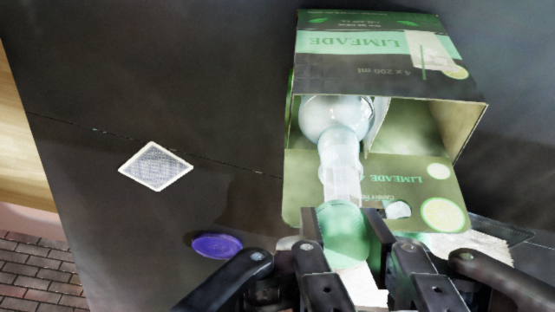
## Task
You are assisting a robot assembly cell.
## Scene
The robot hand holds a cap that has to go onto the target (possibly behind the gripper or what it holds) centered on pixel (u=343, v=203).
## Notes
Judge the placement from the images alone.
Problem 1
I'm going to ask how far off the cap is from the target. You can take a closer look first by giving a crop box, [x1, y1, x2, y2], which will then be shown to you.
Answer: [290, 180, 400, 290]
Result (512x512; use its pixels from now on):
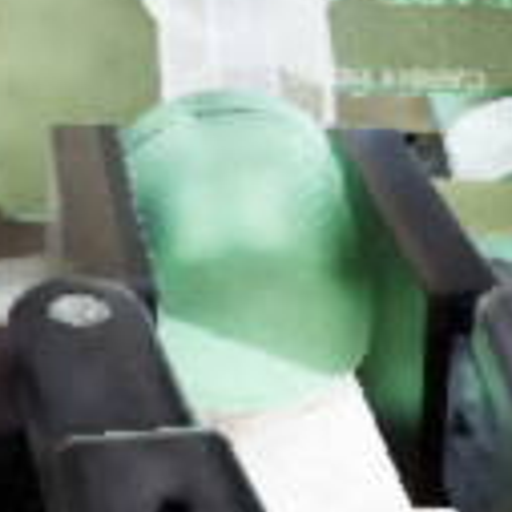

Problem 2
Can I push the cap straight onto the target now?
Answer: No. Swing the cap's rear end 5.6° to the left and 13.2° further from the camera, pivoting on its leading end. Shift the cap 4 mm to the right. Then guide it straight on.
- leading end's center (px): (217,171)
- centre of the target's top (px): (248,108)
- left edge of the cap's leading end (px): (105,184)
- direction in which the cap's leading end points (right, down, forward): [0.01, -0.56, 0.83]
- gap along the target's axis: 8 mm
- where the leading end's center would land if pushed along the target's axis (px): (213,109)
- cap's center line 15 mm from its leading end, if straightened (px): (226,297)
